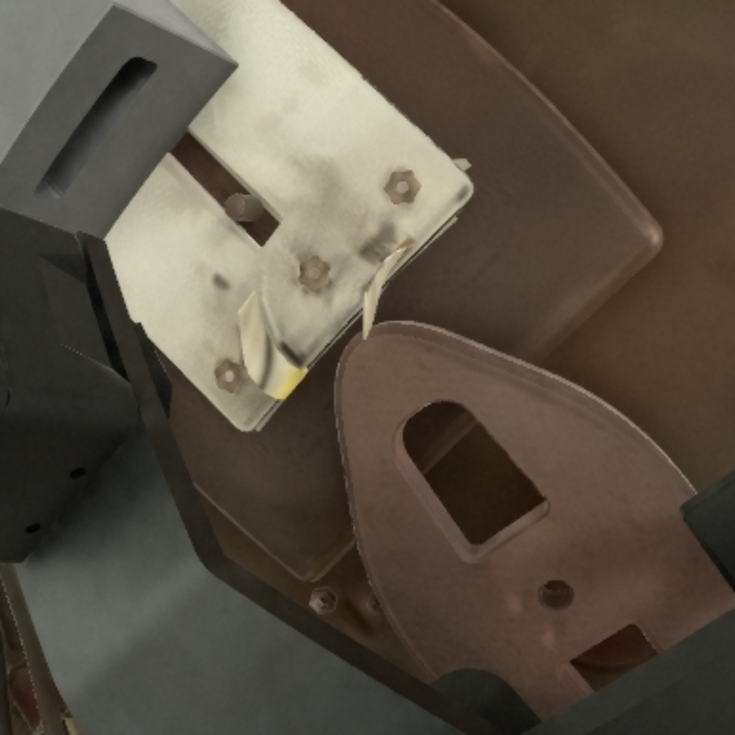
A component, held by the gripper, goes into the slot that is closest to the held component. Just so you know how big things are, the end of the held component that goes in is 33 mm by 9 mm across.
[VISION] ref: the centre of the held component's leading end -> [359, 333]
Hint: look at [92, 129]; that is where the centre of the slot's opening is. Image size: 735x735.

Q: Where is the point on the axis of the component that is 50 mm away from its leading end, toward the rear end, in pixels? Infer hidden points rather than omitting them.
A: [505, 523]
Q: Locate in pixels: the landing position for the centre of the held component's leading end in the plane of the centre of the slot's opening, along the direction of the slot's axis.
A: [156, 127]
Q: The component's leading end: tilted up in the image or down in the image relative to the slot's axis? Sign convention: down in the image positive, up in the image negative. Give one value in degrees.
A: -7
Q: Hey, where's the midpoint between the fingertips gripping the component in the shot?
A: [588, 623]
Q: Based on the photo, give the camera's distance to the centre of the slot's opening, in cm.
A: 16.3 cm
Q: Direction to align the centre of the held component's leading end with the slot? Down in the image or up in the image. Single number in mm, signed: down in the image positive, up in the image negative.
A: 10
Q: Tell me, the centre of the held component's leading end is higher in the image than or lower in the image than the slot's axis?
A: higher
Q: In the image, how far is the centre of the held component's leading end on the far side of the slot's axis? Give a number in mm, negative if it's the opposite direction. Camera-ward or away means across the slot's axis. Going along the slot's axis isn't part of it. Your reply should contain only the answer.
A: 19
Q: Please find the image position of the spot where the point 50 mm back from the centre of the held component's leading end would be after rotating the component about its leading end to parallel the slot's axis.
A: [531, 505]
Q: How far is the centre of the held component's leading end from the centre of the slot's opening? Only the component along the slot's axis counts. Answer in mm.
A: 67 mm
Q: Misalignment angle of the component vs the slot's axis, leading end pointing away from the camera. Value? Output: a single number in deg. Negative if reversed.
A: -4
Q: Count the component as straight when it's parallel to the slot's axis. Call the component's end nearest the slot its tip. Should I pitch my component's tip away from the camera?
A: Yes.
